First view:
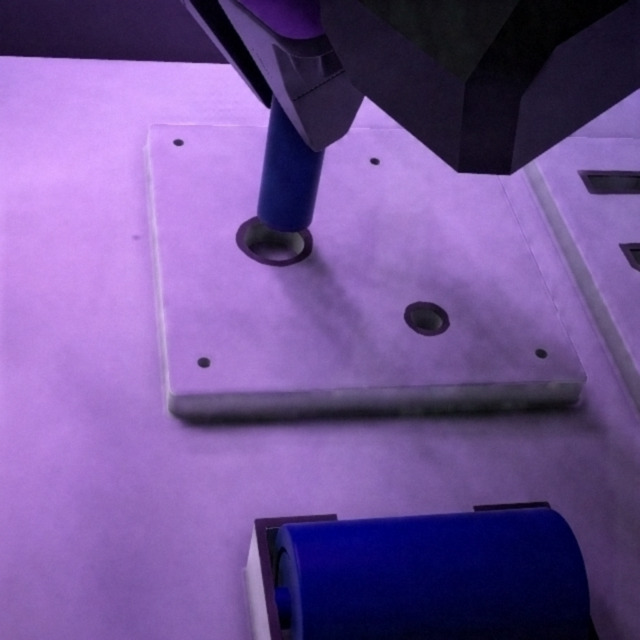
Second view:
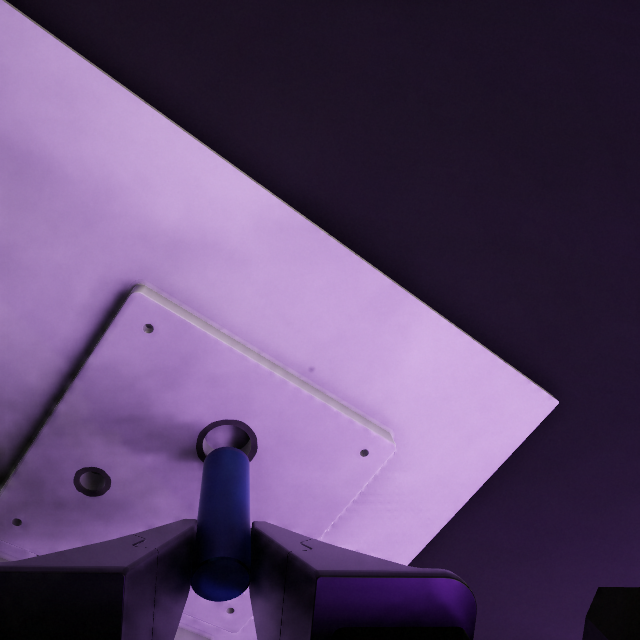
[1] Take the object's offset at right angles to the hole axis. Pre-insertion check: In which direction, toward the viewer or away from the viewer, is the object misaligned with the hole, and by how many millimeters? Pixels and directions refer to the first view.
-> Away from the viewer, 2.0 mm
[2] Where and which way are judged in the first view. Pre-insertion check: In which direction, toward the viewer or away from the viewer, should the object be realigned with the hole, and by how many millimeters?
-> Toward the viewer, 2.0 mm
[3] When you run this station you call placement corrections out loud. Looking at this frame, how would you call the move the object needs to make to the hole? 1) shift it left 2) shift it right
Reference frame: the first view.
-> 1
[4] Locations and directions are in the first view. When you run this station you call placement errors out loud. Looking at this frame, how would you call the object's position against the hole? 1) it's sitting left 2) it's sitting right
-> 2
